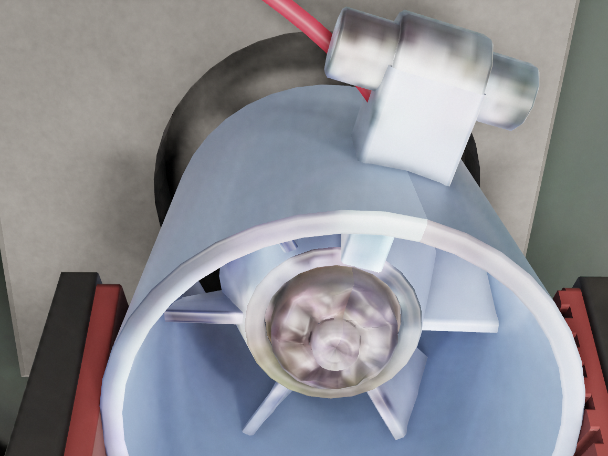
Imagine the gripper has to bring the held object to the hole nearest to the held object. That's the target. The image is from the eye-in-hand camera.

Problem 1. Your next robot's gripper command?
Move the held object 0.6 cm to the near side. Then push it straight in.
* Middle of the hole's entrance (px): (317, 197)
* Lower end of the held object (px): (324, 234)
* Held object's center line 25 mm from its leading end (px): (331, 303)
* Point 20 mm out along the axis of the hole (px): (321, 246)
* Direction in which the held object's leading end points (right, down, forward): [-0.03, -0.45, 0.89]
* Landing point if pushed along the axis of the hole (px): (324, 225)
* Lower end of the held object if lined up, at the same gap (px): (318, 206)
